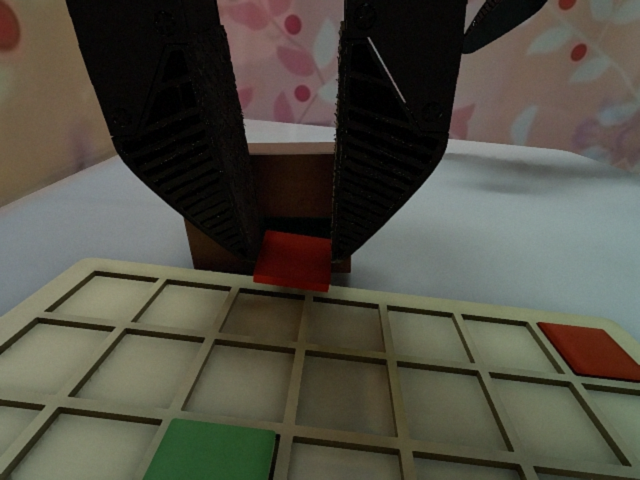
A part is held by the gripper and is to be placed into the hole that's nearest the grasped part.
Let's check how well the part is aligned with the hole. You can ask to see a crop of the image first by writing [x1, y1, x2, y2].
[250, 180, 410, 340]
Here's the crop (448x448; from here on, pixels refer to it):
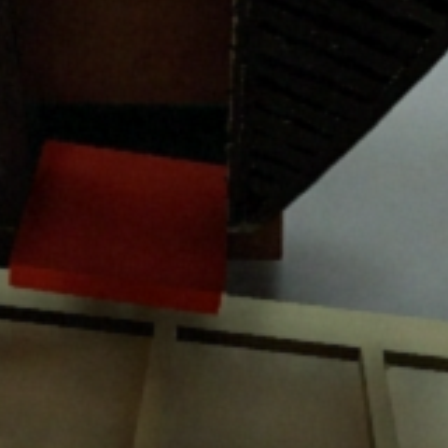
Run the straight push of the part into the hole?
Not yet. Swing the part's tail end 4 deg left and 9 deg closer to the camera, pivoting on its leading end. Twist it 10 deg counterclockwise, as seen from its tail end. Shift the part 2.6 mm left. Then guide it straight in.
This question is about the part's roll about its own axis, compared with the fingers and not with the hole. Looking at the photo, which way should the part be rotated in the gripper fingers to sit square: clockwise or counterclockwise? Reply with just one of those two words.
counterclockwise
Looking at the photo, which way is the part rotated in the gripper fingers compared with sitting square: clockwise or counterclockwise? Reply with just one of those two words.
clockwise
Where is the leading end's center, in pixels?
(136, 163)
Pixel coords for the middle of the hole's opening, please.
(125, 136)
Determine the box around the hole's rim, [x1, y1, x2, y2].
[17, 107, 232, 166]
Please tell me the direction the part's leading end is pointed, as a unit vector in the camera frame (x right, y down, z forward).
[0.05, -0.59, 0.81]
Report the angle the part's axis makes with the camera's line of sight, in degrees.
36 deg
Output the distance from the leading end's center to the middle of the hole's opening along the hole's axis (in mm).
7.8 mm
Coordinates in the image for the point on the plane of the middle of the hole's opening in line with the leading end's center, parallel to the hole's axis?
(143, 140)
